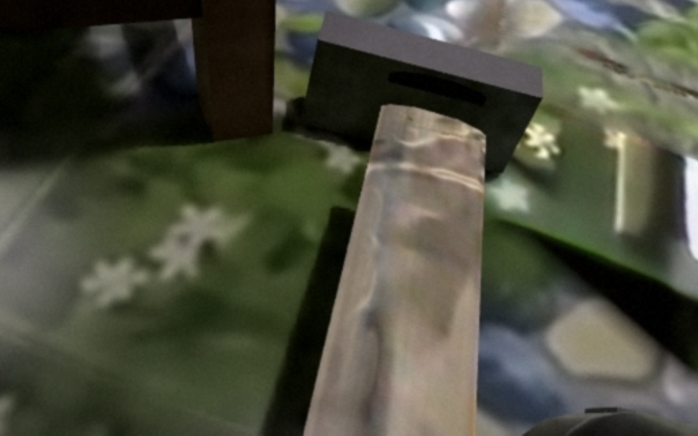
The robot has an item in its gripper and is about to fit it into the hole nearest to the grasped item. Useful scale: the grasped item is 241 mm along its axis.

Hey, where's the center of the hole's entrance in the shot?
(438, 86)
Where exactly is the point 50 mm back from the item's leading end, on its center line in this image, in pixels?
(424, 192)
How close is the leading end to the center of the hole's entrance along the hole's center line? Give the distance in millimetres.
38.4 mm
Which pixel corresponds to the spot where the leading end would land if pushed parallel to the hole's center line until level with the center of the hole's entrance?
(439, 64)
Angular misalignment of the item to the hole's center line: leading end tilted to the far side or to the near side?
far side
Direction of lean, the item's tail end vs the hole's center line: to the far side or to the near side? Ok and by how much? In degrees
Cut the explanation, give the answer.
near side, 11 deg
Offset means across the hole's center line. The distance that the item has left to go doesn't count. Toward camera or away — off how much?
13.0 mm toward the camera.
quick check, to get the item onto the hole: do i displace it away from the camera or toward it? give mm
away from the camera, 13.0 mm
